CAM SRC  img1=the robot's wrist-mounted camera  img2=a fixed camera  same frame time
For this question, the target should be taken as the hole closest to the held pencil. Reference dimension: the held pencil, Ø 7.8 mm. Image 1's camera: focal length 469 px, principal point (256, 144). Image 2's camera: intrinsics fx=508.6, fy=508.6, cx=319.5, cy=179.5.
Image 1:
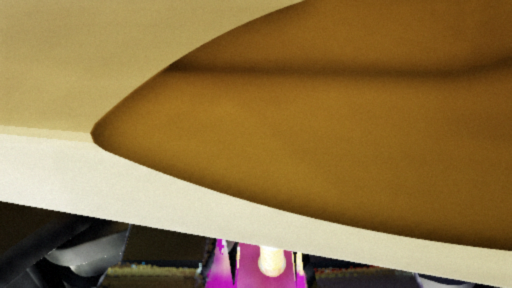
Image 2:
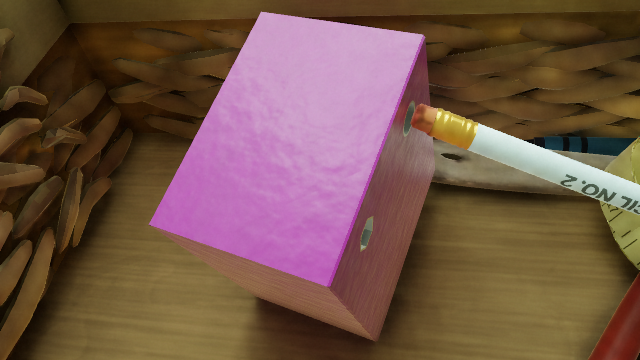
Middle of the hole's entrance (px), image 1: (272, 262)
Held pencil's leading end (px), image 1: (272, 270)
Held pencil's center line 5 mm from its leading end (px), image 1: (272, 261)
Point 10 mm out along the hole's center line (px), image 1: (272, 255)
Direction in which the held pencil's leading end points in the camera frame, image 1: [0.05, 0.76, 0.65]
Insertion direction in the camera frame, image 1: [0.03, 0.47, 0.88]
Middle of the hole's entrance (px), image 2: (409, 118)
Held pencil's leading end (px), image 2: (414, 114)
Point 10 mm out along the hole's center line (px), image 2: (446, 126)
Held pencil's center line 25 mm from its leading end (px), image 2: (503, 148)
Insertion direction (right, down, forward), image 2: [-0.90, -0.24, 0.36]
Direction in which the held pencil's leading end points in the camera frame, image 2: [-0.93, -0.36, 0.00]
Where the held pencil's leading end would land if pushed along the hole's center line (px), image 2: (408, 113)
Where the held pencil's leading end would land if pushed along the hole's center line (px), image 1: (272, 271)

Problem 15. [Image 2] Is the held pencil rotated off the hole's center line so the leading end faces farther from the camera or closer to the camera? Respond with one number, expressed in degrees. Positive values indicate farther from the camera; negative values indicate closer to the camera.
-20

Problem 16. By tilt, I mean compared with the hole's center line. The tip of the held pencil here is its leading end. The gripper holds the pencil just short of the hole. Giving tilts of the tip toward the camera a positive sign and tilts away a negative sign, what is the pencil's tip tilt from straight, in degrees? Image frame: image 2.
+20°

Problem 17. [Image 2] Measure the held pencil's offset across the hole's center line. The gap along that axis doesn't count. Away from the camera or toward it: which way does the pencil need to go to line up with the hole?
away

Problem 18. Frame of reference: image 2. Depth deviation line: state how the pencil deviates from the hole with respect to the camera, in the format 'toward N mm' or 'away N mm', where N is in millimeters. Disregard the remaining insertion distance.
toward 3 mm

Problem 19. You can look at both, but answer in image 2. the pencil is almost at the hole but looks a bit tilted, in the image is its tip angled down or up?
its tip is angled up.

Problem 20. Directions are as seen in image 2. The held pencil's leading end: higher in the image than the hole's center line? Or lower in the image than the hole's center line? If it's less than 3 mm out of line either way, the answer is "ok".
ok

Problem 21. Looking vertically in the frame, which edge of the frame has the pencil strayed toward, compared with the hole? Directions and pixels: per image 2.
The top edge

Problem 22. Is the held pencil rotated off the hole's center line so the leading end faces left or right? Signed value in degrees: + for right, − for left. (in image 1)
2
